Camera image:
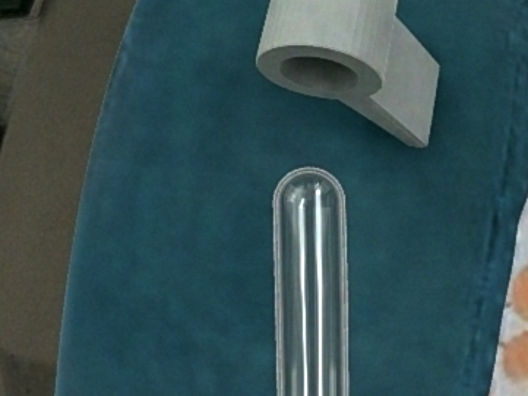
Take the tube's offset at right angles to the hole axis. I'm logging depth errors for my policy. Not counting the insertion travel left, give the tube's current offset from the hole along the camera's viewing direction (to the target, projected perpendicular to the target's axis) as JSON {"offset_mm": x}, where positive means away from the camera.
{"offset_mm": -7.7}
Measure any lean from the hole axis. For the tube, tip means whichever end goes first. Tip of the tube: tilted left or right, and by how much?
Left by 12°
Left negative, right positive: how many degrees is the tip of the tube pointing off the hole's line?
-12°
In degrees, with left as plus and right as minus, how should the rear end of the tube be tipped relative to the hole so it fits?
+12°
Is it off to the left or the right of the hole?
right
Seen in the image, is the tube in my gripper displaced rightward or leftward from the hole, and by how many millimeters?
Rightward, 2.3 mm
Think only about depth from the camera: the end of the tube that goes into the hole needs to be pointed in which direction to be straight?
Toward the camera
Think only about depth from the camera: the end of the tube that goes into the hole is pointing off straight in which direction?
Away from the camera
